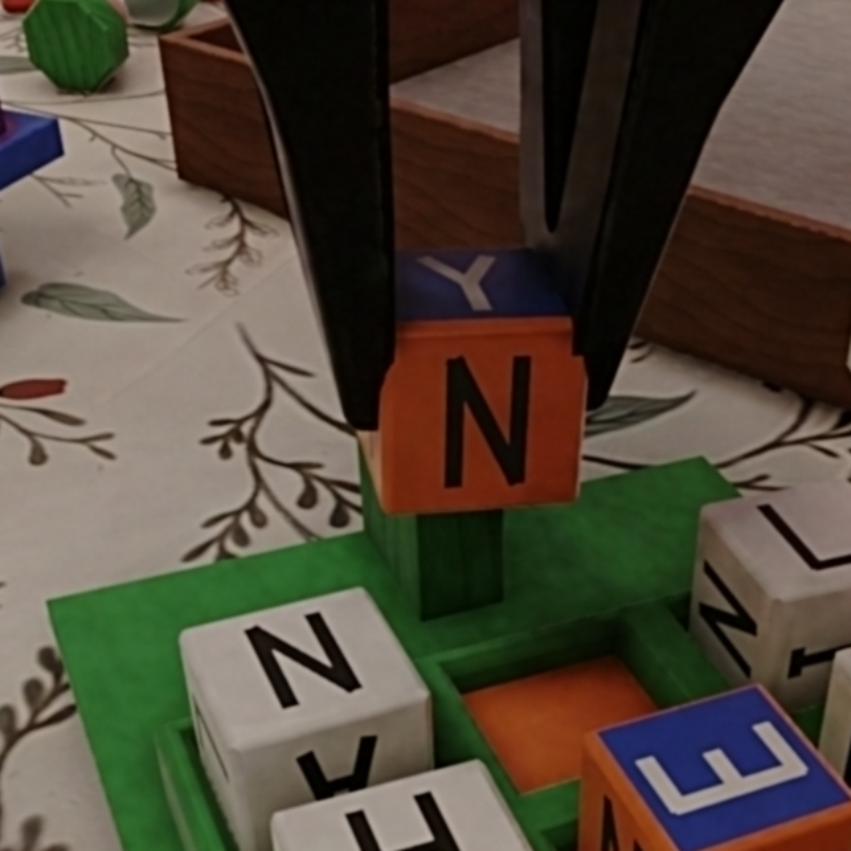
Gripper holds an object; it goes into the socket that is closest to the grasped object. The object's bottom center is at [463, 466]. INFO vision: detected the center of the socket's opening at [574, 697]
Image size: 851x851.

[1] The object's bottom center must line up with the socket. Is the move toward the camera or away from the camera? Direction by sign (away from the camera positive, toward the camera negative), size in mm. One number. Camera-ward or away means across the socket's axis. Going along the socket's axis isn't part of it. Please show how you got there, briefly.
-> Bottom at [463, 466], socket at [574, 697]
Gap along the axis ≈ 25.8 mm
Pushed straight in, it lands at [467, 658]
Its miss has a component of 38.0 px away from the camera
Scale that way ≈ 5.58 px/mm
Offset = 38.0 / 5.58 = 6.8 mm
So: -6.8
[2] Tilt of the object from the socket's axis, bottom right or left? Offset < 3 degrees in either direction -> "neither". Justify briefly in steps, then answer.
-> Bottom at [463, 466]
20 mm back along its center line: [468, 282]
If it were straight, that would be at [459, 287]
The difference has a component of 8.6 px right
At about 10.44 px/mm, that's 8.6 / 10.44 = 0.8 mm
Its back end leans asin(0.8 / 20) = 2° that way, so its bottom points left
So: neither
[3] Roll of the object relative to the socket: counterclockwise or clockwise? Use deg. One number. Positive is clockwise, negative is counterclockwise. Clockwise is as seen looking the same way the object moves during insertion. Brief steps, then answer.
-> Across its bottom, its midline runs from [367, 472] to [556, 461]
Matched to the socket, that would run from [371, 480] to [550, 453]
So it's rolled about 10° clockwise
So: 10
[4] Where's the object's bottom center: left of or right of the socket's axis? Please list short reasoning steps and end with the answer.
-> Bottom at [463, 466], socket at [574, 697]
Gap along the axis ≈ 25.8 mm
Pushed straight in, it lands at [467, 658]
Its miss has a component of 106.4 px left
Scale that way ≈ 8.76 px/mm
Offset = 106.4 / 8.76 = 12.1 mm
So: left
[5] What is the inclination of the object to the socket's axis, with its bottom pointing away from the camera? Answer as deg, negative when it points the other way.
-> -3
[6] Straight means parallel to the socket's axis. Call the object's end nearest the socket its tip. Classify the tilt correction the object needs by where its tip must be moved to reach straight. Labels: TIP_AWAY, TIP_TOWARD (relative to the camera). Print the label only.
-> TIP_AWAY
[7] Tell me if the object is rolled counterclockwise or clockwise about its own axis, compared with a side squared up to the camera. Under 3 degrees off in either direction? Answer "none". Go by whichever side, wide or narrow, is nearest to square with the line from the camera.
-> counterclockwise
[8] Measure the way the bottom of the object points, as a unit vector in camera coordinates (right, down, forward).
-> [-0.08, 0.81, 0.59]
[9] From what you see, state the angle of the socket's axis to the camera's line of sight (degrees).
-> 50 degrees
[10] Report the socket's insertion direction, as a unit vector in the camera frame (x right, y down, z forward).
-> [-0.05, 0.77, 0.64]
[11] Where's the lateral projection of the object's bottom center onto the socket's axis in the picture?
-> [581, 503]
